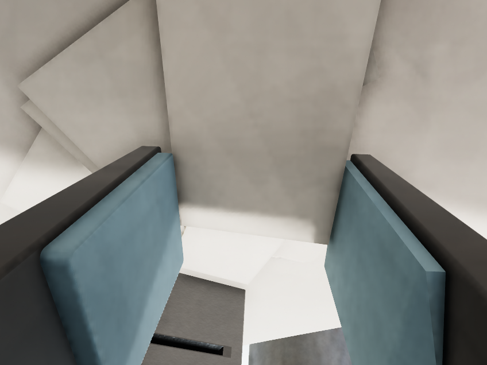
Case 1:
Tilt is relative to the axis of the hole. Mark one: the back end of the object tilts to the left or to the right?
left
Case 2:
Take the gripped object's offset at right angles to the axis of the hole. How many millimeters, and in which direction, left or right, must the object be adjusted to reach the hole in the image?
2.1 mm, right
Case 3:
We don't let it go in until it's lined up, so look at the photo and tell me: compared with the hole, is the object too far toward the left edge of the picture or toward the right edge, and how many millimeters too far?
Toward the left edge, 2.1 mm
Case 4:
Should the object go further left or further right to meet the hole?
right
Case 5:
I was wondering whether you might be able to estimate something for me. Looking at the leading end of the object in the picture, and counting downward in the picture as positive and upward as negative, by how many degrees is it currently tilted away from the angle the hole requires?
+16°
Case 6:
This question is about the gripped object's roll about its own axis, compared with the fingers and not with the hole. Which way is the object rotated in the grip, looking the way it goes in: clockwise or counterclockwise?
clockwise
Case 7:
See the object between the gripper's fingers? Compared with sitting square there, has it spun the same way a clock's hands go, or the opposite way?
It has spun the same way as a clock's hands, by 7°.
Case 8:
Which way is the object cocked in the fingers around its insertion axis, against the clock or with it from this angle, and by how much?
With the clock, 7°
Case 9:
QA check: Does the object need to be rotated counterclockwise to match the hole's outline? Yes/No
Yes
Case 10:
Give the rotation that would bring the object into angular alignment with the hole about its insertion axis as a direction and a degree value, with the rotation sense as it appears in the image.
anticlockwise 12 deg
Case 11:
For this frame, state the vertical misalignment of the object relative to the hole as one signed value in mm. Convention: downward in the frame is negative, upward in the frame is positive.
+3.5 mm
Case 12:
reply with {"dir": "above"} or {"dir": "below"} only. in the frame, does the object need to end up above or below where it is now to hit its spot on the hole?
{"dir": "below"}
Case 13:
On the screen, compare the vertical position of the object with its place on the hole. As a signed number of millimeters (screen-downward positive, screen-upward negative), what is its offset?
-3.5 mm
